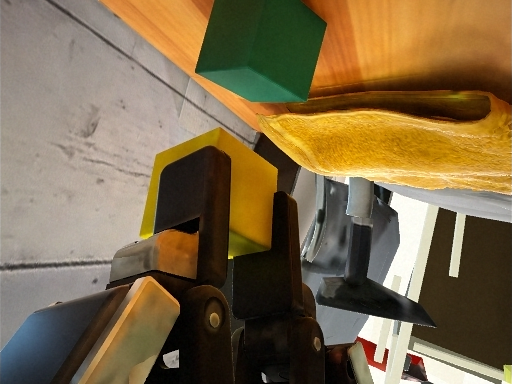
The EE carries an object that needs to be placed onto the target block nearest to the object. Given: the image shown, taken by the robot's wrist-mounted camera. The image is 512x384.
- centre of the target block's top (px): (250, 87)
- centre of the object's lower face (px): (217, 161)
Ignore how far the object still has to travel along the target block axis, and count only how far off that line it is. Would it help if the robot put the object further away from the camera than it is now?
Yes
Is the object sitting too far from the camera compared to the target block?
No
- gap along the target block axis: 28.3 mm
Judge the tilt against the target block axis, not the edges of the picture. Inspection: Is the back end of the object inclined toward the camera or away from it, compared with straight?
The back end is inclined 25.6° toward the camera.
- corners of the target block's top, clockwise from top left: (192, 72), (248, 67), (307, 102), (251, 102)
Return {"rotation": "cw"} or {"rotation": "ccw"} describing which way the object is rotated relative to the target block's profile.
{"rotation": "cw"}
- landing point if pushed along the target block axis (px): (239, 80)
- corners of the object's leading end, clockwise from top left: (154, 153), (220, 125), (278, 168), (215, 188)
